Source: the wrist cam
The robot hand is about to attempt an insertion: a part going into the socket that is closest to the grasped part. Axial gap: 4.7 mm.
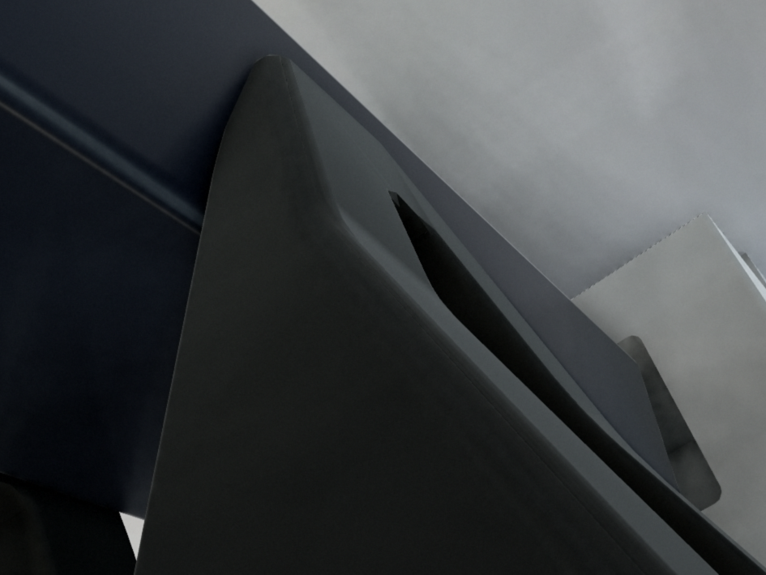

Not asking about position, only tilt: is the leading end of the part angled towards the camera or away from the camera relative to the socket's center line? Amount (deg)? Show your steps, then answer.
Leading end at (551, 493)
50 mm back along its center line: (326, 359)
If it were straight, that would be at (314, 359)
The difference has a component of 10.4 px towards the camera
At about 6.83 px/mm, that's 10.4 / 6.83 = 1.5 mm
Its rear end leans asin(1.5 / 50) = 2° that way, so its leading end points away from the camera
Answer: away, 2°

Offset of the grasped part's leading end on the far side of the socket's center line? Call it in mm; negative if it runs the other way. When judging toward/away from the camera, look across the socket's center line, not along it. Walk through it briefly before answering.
Leading end at (551, 493), socket at (571, 472)
Gap along the axis ≈ 4.7 mm
Pushed straight in, it lands at (567, 502)
Its miss has a component of 11.5 px towards the camera
Scale that way ≈ 6.32 px/mm
Offset = 11.5 / 6.32 = 1.8 mm
Answer: -1.8

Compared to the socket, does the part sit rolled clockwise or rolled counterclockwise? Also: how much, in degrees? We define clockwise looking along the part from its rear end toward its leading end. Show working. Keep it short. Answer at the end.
Across its leading end, its midline runs from (445, 534) to (668, 448)
Matched to the socket, that would run from (449, 551) to (661, 431)
So it's rolled about 9° clockwise
Answer: clockwise, 9°
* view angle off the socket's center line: 32°
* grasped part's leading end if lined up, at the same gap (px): (555, 462)
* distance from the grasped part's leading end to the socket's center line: 4.3 mm
